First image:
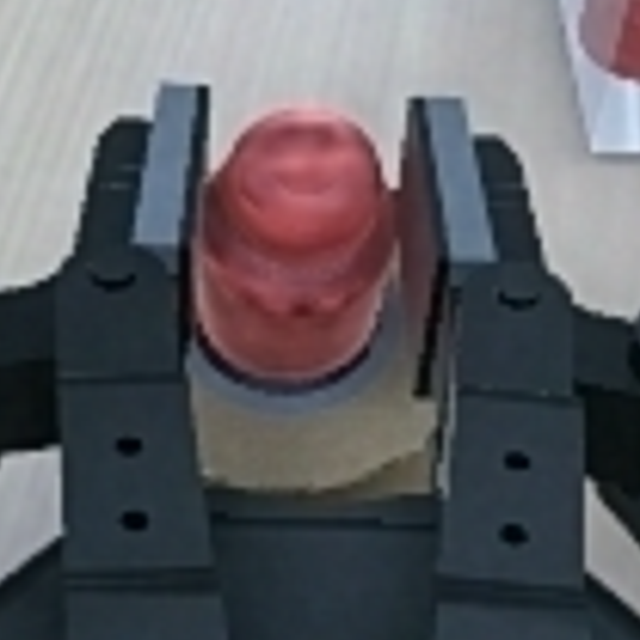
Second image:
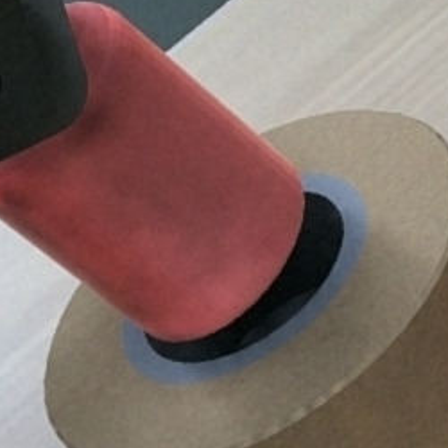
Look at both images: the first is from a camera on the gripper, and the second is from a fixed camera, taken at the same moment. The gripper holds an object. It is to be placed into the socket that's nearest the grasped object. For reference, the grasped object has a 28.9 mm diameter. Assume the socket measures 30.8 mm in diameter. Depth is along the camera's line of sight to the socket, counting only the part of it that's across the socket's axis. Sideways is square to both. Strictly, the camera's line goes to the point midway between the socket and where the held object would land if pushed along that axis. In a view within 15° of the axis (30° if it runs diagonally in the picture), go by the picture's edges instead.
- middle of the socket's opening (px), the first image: [285, 313]
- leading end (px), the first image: [288, 297]
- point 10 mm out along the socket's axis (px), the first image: [287, 281]
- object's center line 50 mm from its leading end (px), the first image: [304, 172]
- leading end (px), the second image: [219, 247]
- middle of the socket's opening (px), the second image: [241, 273]
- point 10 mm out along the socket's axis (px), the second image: [201, 221]
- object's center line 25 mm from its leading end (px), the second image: [87, 140]
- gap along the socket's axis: 5 mm
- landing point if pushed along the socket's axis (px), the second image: [241, 276]
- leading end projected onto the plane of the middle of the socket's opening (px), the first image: [287, 315]
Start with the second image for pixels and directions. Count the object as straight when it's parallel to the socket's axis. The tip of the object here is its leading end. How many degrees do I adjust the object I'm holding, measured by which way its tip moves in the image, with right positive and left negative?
-11°
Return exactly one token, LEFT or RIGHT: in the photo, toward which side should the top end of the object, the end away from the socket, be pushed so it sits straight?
RIGHT
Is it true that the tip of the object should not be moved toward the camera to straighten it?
No
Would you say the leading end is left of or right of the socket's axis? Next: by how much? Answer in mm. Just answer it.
0 mm
